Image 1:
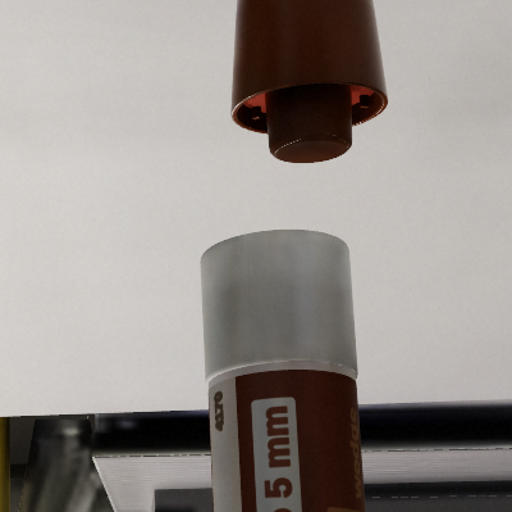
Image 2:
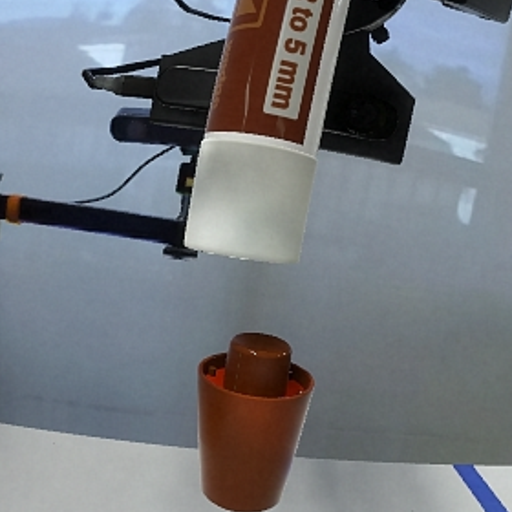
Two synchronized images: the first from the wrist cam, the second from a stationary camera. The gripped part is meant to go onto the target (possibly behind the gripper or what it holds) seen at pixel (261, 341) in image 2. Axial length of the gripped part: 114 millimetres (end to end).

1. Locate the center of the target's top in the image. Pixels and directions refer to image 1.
(310, 152)
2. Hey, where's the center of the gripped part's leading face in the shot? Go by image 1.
(273, 254)
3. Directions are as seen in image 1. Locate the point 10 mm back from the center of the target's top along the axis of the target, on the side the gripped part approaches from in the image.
(314, 231)
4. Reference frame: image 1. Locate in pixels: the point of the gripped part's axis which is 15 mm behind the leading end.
(280, 373)
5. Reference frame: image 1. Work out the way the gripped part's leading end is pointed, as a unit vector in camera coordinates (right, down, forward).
[-0.01, -0.97, 0.24]
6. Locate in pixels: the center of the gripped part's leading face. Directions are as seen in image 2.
(241, 253)
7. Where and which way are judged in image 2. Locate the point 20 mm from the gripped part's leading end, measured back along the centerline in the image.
(264, 124)
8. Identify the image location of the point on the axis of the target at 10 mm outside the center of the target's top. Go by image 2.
(271, 279)
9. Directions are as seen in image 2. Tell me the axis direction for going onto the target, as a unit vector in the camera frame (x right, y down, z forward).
[-0.20, 0.93, 0.30]
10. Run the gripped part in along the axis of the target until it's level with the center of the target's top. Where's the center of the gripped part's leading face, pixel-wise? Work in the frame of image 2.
(229, 335)
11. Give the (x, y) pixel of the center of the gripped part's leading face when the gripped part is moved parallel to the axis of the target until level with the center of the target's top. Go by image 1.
(269, 151)
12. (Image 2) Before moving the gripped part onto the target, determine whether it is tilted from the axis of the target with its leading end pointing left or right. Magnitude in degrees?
0°
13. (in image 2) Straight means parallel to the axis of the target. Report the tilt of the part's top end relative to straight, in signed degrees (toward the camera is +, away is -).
-5°
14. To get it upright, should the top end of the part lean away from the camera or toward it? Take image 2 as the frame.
toward
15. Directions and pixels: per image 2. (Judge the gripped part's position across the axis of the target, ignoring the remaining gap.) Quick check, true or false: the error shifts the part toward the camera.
False
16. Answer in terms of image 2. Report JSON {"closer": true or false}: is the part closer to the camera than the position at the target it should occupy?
{"closer": false}
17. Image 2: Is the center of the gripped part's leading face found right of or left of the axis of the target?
Left
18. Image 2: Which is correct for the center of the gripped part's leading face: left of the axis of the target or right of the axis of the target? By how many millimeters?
5.1 mm left
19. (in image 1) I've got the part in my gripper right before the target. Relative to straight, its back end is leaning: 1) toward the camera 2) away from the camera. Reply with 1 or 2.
1
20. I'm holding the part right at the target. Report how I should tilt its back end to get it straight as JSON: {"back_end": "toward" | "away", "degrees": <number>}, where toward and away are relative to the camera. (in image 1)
{"back_end": "away", "degrees": 5}
